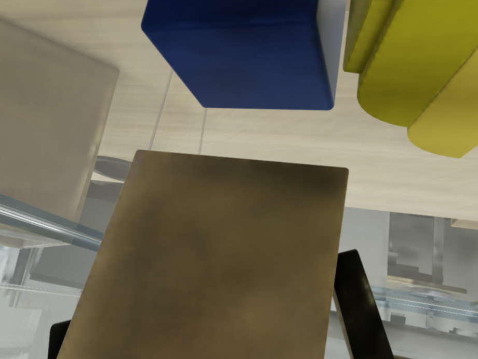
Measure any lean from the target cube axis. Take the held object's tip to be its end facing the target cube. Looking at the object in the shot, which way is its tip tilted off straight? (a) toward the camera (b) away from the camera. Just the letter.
b
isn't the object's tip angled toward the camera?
no
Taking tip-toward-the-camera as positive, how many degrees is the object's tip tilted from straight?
-6 degrees
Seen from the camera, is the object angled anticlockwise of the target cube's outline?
No
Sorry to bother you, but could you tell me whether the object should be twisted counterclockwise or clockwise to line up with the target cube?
Counterclockwise
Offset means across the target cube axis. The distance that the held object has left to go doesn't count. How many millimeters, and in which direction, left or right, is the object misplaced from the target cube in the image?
7.5 mm, right
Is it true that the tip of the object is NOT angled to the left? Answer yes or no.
yes
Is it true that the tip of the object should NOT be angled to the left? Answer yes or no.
no
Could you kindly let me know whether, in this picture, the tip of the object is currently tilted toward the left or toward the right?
The tip is tilted toward the right.
